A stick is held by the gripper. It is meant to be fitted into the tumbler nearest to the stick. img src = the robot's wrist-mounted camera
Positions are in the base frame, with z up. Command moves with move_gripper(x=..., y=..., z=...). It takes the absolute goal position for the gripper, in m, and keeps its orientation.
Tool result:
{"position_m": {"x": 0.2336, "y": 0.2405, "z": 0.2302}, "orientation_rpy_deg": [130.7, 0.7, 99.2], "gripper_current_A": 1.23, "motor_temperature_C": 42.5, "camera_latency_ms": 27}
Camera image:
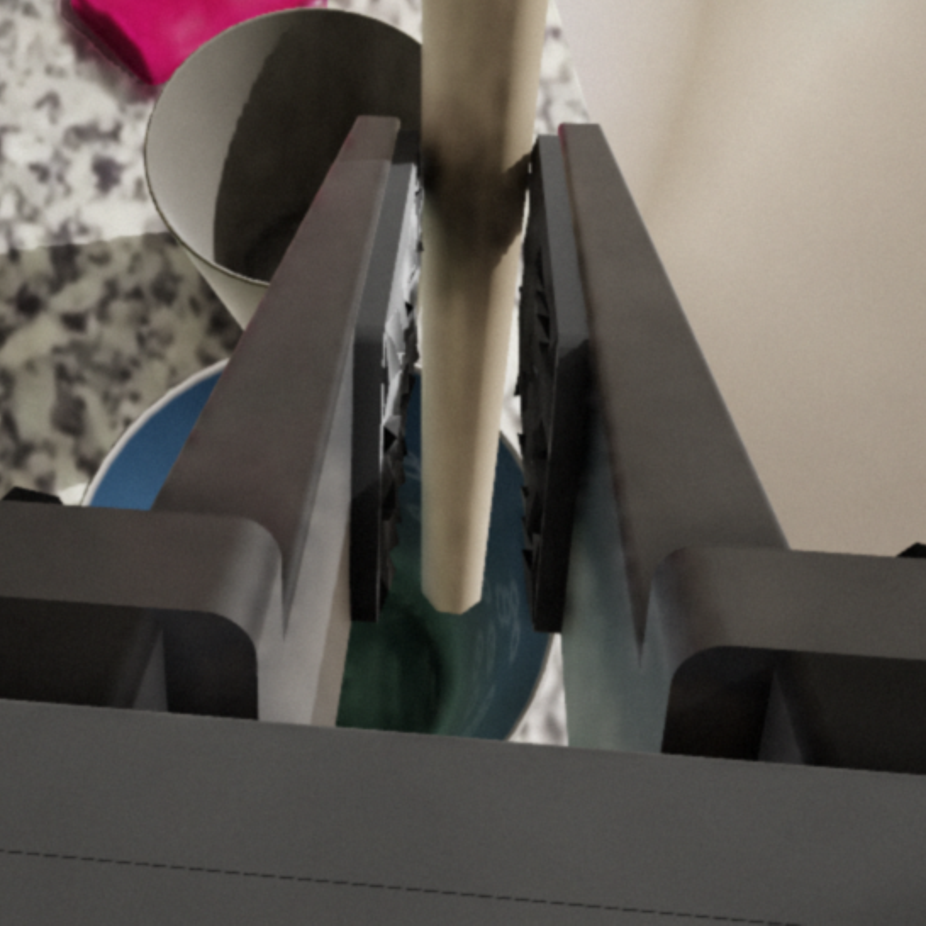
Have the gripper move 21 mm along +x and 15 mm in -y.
move_gripper(x=0.2546, y=0.2255, z=0.2302)
